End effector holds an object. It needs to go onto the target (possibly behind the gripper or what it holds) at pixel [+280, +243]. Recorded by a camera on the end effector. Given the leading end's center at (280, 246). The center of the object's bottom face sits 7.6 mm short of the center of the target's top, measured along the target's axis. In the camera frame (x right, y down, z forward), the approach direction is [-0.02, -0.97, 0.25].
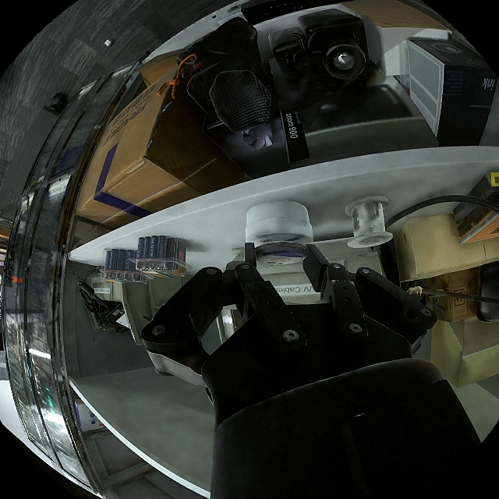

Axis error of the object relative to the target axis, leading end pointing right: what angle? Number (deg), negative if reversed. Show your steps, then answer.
Leading end at (280, 246)
10 mm back along its center line: (280, 258)
If it were straight, that would be at (280, 259)
The difference has a component of 0.2 px left
At about 1.32 px/mm, that's 0.2 / 1.32 = 0.2 mm
Its rear end leans asin(0.2 / 10) = 1° that way, so its leading end points right
So: 1
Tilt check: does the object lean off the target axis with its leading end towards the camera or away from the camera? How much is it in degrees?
2 deg away
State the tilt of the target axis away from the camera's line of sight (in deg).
75
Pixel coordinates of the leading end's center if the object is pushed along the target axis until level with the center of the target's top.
(279, 236)
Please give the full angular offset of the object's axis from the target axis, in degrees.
2
